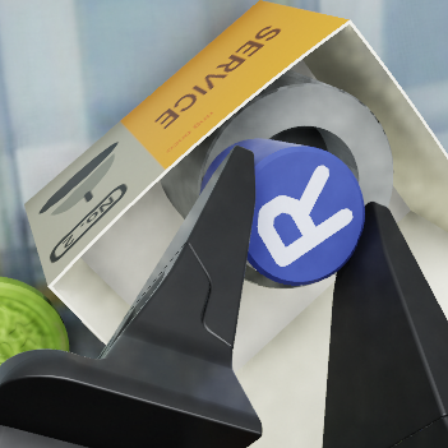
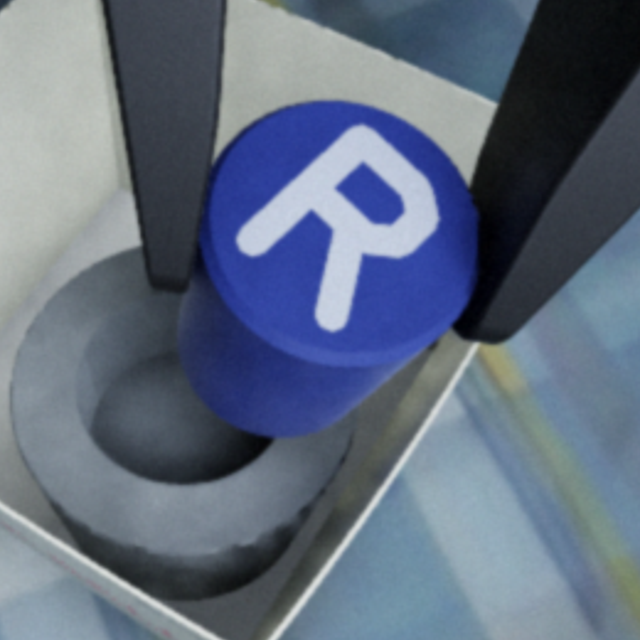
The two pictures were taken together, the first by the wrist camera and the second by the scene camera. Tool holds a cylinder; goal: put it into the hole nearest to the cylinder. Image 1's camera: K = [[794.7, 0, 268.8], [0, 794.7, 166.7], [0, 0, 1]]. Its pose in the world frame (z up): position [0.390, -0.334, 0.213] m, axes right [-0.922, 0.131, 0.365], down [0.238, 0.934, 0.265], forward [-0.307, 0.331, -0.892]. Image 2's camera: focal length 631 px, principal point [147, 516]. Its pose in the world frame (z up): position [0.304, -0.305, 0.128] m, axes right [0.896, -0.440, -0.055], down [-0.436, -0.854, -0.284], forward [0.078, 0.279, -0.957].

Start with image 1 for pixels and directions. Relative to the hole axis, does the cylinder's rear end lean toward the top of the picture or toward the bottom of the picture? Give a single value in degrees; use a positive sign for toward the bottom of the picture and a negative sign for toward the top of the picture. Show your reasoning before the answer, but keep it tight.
Leading end at [257, 198]
20 mm back along its center line: [286, 211]
If it were straight, that would be at [290, 227]
The difference has a component of 15.8 px toward the top of the picture
At about 4.49 px/mm, that's 15.8 / 4.49 = 3.5 mm
Its rear end leans asin(3.5 / 20) = 10° that way, so its leading end points toward the bottom of the picture
Answer: -10
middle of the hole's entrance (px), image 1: [300, 190]
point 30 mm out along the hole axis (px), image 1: [357, 231]
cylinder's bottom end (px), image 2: [275, 343]
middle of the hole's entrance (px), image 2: [181, 383]
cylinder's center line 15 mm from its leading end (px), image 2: [305, 291]
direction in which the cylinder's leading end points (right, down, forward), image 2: [-0.04, 0.13, 0.99]
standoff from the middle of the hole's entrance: 5.6 mm
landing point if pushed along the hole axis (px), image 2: [270, 363]
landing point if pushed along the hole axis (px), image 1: [248, 191]

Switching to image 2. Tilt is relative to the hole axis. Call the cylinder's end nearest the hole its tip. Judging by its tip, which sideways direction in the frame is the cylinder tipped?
Left

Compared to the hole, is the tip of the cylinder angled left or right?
Left.

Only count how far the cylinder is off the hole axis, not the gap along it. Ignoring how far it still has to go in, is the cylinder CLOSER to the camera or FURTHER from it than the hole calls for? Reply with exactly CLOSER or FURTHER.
FURTHER

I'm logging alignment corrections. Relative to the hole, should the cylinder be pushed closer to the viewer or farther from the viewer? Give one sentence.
It should be pushed closer to the viewer.
